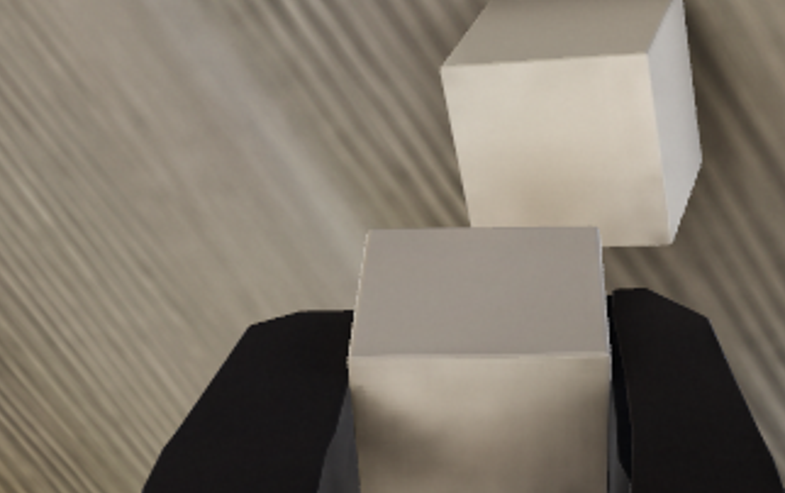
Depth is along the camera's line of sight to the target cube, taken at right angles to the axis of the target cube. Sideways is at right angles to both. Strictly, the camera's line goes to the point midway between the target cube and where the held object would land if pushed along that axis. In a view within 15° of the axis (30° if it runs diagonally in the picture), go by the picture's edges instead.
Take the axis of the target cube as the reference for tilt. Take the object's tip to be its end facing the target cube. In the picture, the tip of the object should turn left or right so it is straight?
right
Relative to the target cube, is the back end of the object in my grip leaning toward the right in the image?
Yes
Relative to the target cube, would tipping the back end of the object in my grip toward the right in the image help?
No
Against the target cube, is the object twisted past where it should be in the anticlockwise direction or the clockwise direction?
clockwise
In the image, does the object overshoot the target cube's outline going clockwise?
Yes.
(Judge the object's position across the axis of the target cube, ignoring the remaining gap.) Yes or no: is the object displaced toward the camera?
No
